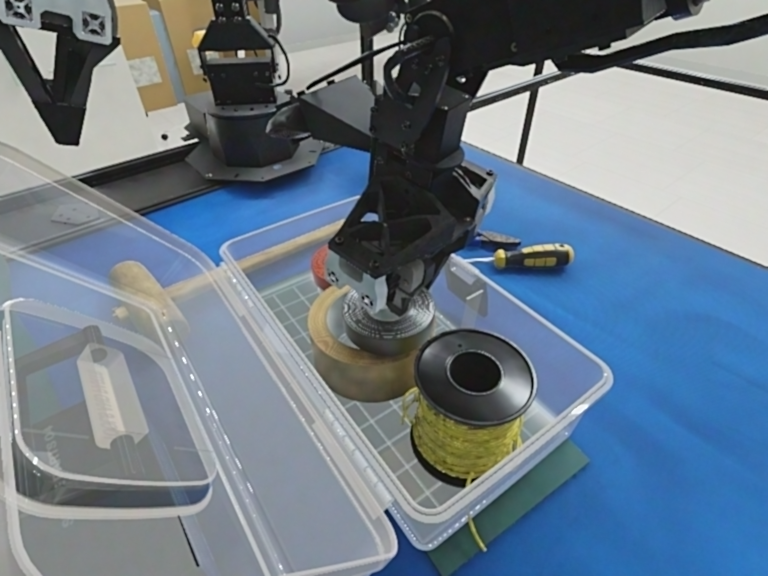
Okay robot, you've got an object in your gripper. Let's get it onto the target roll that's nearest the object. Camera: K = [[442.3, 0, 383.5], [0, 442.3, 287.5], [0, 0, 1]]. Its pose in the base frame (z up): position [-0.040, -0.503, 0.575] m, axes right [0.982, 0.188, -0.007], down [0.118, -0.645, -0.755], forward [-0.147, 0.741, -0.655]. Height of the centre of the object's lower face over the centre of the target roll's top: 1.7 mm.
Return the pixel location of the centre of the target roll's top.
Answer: (371, 315)
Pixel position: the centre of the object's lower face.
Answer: (388, 321)
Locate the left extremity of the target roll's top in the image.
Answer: (307, 316)
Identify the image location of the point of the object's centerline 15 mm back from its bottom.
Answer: (388, 308)
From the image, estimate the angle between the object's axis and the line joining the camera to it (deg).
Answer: 44.4°
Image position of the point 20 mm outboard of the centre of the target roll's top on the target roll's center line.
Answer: (371, 298)
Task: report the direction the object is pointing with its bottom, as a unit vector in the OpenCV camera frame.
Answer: [0.02, 0.75, 0.66]
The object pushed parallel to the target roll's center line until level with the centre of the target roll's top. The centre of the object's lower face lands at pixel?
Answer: (388, 323)
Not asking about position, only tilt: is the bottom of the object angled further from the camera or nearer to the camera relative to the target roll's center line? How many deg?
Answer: Further, 0.3°
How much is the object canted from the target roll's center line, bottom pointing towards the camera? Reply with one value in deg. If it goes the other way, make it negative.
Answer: -0.3
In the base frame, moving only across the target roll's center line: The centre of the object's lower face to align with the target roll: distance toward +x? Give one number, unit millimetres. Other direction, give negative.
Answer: -16.0
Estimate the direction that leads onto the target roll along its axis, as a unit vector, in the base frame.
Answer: [0.00, 0.00, -1.00]
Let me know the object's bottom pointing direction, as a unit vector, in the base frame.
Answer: [0.01, 0.01, -1.00]
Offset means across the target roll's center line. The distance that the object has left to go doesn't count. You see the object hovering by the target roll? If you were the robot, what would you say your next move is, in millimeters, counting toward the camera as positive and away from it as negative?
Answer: -9.3 mm
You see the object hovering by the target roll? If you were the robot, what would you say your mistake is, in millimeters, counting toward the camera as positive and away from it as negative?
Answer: +9.3 mm
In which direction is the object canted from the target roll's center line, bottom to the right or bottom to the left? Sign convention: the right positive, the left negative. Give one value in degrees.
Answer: 0.7
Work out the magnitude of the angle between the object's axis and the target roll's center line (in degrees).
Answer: 0.7°
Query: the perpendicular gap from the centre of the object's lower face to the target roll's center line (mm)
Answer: 17.1 mm
